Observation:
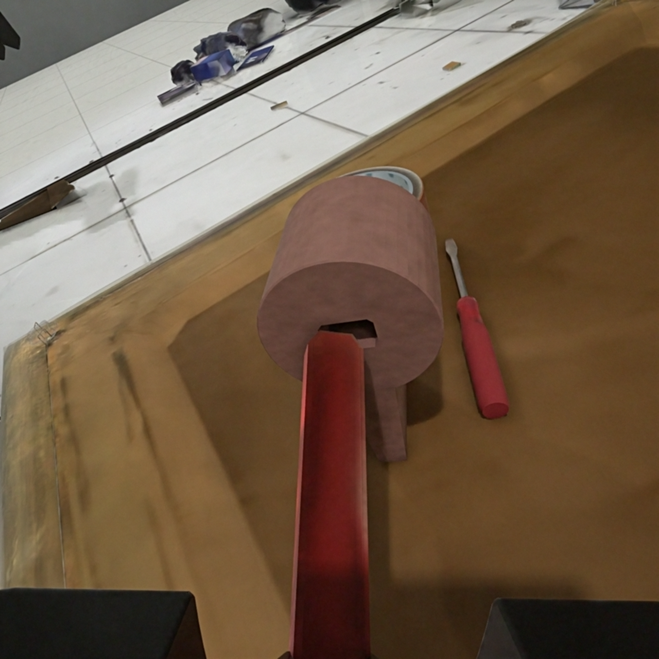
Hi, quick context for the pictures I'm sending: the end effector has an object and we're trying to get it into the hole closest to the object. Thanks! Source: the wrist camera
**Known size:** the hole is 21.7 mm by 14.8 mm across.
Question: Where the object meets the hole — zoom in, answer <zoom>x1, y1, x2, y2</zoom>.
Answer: <zoom>180, 210, 470, 500</zoom>
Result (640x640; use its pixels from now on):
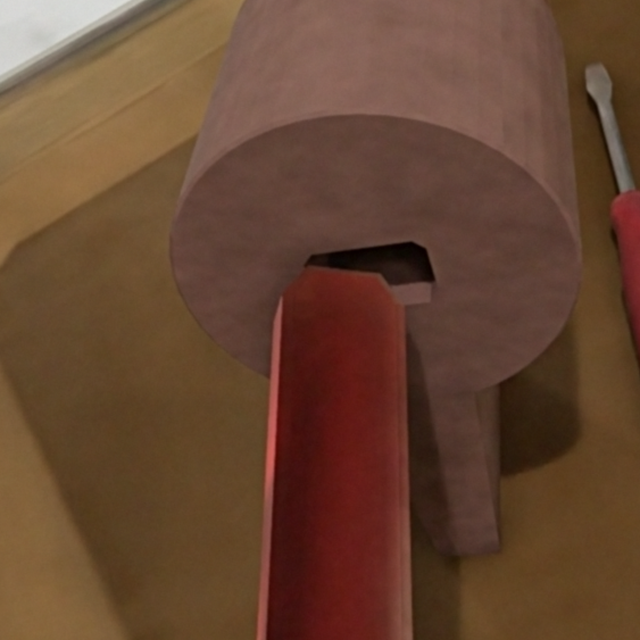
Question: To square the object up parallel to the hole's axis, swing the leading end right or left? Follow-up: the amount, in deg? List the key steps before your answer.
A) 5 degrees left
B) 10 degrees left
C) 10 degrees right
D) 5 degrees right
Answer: Leading end at (339, 284)
50 mm back along its center line: (331, 571)
If it were straight, that would be at (303, 536)
The difference has a component of 32.2 px right
At about 6.96 px/mm, that's 32.2 / 6.96 = 4.6 mm
Its tail end leans asin(4.6 / 50) = 5° that way, so its leading end points left
Answer: D
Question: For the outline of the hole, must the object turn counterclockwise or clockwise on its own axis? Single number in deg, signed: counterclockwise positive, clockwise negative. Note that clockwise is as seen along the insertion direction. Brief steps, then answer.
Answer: Across its leading end, its midline runs from (297, 279) to (379, 289)
Matched to the hole, that would run from (299, 289) to (379, 278)
So it's rolled about 27° clockwise
Answer: 27
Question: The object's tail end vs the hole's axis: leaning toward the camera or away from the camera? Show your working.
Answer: If it were straight, the object would be seen about 45° from end-on
It's seen about 58° from end-on
Its tail end leans 58 - 45 = 13° away from the camera, so its leading end points toward the camera
Answer: away
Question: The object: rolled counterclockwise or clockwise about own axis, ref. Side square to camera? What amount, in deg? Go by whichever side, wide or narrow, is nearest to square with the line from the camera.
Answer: clockwise, 10 degrees
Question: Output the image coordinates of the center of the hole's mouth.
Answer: (371, 278)
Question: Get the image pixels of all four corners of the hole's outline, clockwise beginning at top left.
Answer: (300, 256), (423, 239), (442, 300), (323, 314)
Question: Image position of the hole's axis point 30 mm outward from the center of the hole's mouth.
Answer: (356, 415)
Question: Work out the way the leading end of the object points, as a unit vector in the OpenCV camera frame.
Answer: [0.03, -0.84, 0.55]
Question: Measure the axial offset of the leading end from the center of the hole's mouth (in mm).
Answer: 2.2 mm
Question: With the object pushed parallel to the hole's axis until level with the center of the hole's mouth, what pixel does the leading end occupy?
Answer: (340, 275)
